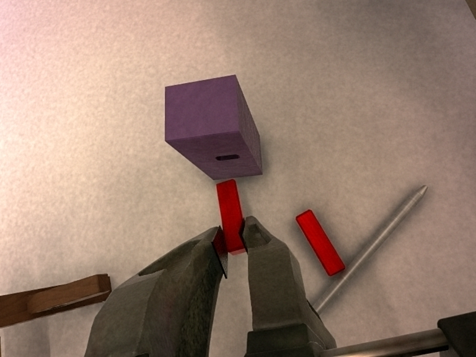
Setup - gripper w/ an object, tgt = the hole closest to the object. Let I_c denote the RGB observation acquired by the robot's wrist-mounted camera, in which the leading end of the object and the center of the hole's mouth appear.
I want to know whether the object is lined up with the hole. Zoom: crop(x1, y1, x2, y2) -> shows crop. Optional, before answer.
crop(170, 140, 310, 280)
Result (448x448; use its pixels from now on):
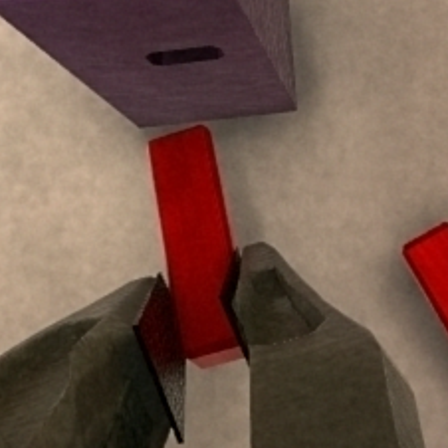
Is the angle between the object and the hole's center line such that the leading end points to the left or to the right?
Left
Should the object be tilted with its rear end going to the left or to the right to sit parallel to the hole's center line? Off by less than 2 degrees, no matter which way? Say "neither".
Left
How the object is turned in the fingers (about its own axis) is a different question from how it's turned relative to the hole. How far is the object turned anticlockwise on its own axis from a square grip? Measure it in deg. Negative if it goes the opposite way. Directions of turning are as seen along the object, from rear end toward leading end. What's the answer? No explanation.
+0.4
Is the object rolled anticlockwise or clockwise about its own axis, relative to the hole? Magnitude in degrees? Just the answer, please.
Anticlockwise, 1.7 degrees
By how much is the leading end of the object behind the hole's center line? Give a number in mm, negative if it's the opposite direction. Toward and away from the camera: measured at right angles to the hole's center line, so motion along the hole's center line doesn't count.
+7.0
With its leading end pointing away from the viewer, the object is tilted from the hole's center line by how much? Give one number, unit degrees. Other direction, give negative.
+13.7
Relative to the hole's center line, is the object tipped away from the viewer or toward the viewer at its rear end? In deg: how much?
Toward, 13.7 degrees
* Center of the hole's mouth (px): (185, 56)
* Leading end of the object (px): (177, 133)
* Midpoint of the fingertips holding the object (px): (207, 291)
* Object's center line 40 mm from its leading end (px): (220, 345)
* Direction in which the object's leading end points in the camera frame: [-0.19, -0.86, 0.46]
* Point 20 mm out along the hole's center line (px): (190, 165)
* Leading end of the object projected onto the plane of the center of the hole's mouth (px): (174, 68)
